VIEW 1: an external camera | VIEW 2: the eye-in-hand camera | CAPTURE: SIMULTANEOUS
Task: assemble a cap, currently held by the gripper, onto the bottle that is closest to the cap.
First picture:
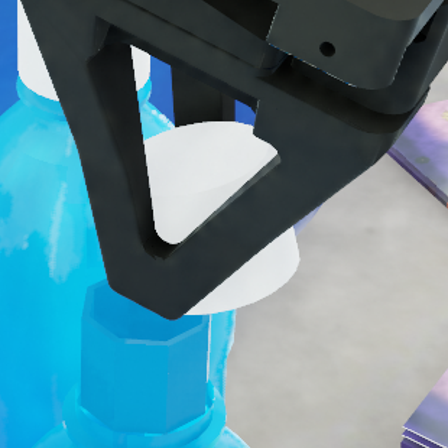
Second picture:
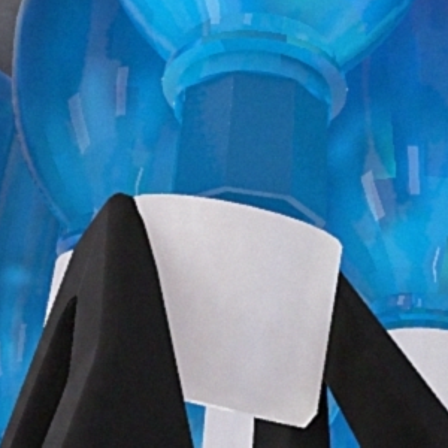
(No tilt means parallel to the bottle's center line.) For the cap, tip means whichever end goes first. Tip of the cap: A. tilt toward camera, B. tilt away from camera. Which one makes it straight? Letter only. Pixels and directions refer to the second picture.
B
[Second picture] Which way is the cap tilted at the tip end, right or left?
Right
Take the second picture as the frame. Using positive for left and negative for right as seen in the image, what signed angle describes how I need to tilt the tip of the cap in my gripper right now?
7°
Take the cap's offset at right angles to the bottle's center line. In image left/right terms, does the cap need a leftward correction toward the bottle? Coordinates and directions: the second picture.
No
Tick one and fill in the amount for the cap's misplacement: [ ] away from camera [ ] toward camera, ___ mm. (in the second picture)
Toward camera, 13 mm
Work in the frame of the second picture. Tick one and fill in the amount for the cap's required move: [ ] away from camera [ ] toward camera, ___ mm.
Away from camera, 13 mm
